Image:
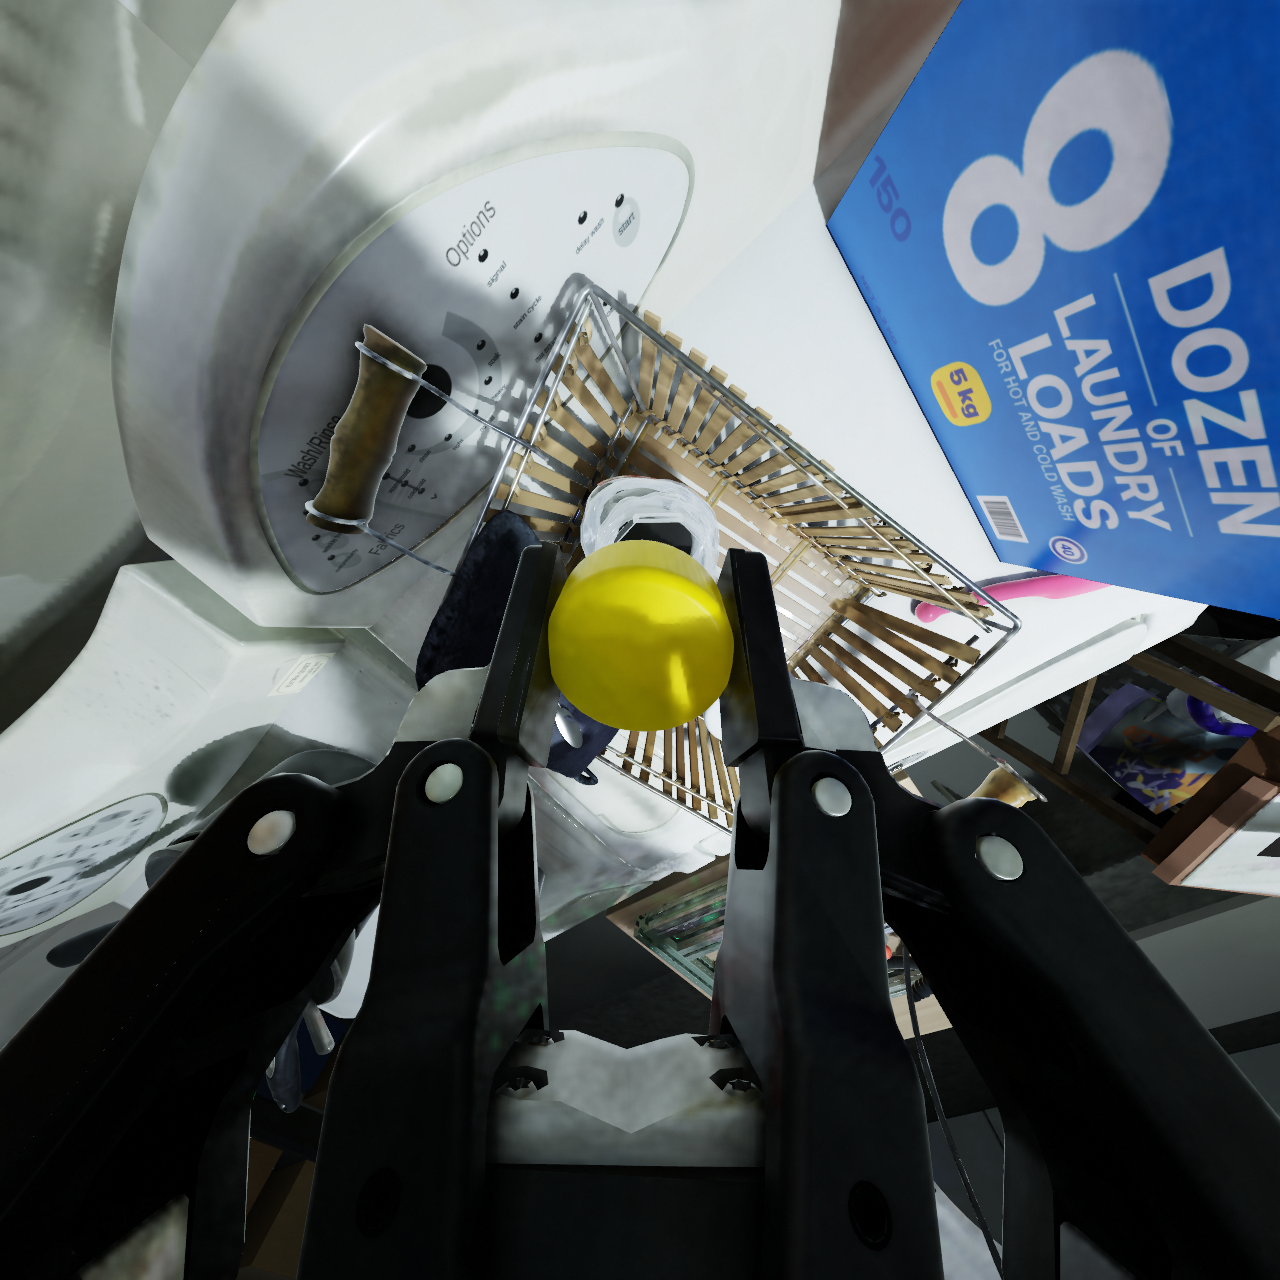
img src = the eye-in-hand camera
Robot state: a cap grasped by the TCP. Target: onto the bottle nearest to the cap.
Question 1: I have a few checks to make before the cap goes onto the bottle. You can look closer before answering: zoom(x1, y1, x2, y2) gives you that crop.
zoom(430, 440, 770, 780)
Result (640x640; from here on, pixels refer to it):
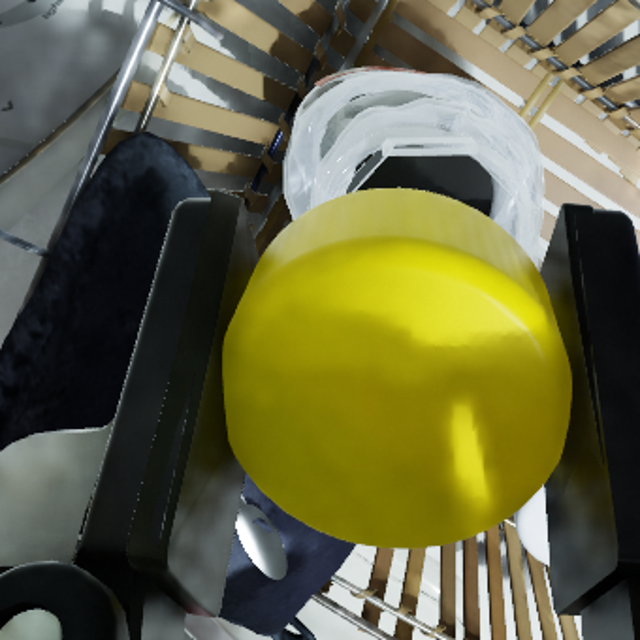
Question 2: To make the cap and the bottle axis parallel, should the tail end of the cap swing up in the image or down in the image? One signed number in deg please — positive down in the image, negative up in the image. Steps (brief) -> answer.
Leading end at (398, 342)
10 mm back along its center line: (396, 387)
If it were straight, that would be at (394, 375)
The difference has a component of 12.4 px down in the image
At about 9.04 px/mm, that's 12.4 / 9.04 = 1.4 mm
Its tail end leans asin(1.4 / 10) = 8° that way, so its leading end points up in the image
=> -8
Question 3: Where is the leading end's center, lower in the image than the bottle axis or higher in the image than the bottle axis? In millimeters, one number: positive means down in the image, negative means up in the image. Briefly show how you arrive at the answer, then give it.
Leading end at (398, 342), bottle at (430, 257)
Gap along the axis ≈ 15.7 mm
Pushed straight on, it lands at (403, 303)
Its miss has a component of 46.1 px down in the image
Scale that way ≈ 7.31 px/mm
Offset = 46.1 / 7.31 = 6.3 mm
=> +6.3
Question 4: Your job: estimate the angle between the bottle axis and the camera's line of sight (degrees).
13
